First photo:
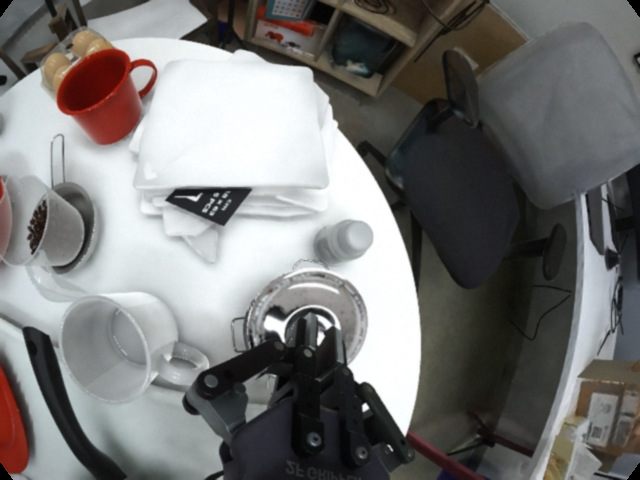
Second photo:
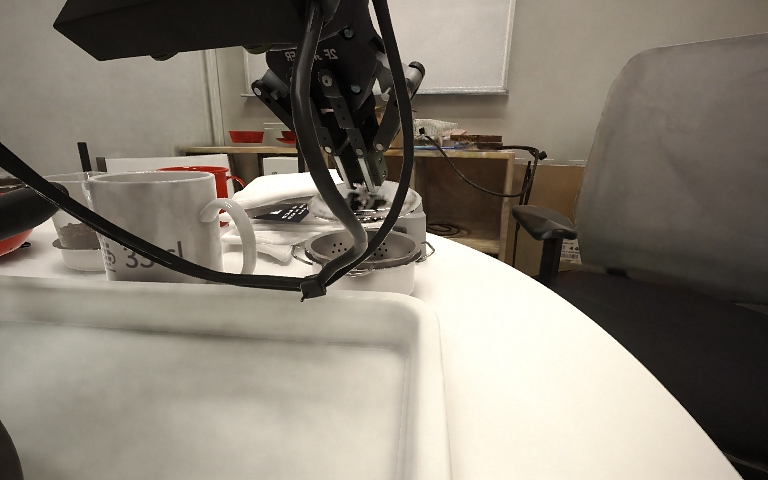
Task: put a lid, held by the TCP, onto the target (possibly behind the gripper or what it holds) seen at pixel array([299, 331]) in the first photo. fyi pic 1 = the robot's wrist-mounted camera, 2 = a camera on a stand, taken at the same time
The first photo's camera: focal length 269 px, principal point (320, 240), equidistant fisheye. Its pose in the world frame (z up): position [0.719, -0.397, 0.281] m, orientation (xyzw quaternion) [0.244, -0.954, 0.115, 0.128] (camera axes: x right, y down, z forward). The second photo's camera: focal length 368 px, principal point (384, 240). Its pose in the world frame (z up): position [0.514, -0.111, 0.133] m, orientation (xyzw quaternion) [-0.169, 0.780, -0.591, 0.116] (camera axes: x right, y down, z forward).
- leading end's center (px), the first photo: (309, 328)
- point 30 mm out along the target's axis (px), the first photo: (307, 338)
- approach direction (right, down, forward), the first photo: [-0.30, 0.16, 0.94]
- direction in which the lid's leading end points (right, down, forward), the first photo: [-0.23, -0.01, 0.97]
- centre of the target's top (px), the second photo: (363, 242)
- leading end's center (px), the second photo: (364, 201)
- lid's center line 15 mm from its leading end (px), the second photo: (363, 184)
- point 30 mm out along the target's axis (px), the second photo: (363, 208)
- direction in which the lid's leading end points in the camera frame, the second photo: [0.04, 0.90, 0.44]
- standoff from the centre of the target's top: 34.4 mm
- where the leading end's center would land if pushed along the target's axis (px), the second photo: (364, 240)
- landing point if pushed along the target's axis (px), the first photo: (299, 322)

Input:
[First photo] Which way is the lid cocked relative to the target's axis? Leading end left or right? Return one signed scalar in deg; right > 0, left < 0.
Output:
+4.0

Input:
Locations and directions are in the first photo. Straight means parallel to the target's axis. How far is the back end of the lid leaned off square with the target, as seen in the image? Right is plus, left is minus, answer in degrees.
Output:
-4.0°

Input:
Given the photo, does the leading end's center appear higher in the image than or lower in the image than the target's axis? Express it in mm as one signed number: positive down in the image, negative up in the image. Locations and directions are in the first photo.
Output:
-8.3

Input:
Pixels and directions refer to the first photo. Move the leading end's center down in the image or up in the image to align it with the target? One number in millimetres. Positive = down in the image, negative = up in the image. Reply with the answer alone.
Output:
+8.3

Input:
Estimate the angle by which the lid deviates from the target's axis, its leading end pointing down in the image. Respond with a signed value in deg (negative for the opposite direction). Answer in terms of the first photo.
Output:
-9.7

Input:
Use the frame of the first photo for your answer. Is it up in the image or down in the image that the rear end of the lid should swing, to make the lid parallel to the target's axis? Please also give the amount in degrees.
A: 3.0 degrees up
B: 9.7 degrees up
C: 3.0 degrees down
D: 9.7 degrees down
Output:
B
